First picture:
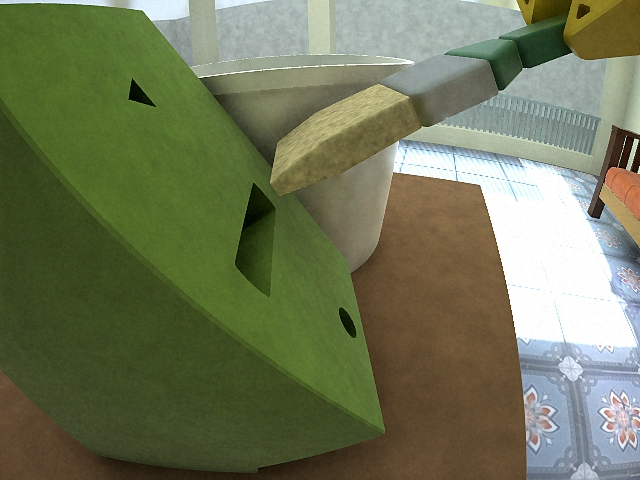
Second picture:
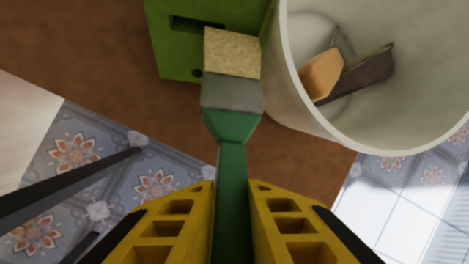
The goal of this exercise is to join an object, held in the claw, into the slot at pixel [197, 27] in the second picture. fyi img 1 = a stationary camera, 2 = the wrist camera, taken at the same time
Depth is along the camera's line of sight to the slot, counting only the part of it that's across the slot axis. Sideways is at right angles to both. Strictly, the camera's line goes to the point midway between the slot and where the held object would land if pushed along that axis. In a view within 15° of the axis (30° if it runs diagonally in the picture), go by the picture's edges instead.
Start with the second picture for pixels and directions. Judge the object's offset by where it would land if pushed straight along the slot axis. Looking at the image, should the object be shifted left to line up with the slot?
Yes
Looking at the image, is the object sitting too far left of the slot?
No
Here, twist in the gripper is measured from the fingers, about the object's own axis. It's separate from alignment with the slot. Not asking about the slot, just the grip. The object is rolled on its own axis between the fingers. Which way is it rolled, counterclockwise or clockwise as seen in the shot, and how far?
Clockwise, 12.5°
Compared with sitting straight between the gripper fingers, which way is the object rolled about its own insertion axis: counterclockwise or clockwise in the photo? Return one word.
clockwise
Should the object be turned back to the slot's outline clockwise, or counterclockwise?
counterclockwise
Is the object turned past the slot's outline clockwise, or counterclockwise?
clockwise
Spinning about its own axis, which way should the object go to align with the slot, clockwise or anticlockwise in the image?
It should go anticlockwise.
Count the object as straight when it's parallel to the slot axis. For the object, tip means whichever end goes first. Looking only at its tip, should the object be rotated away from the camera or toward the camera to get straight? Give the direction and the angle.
Away from the camera, 5.0°
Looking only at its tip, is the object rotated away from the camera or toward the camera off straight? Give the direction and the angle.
Toward the camera, 5.0°
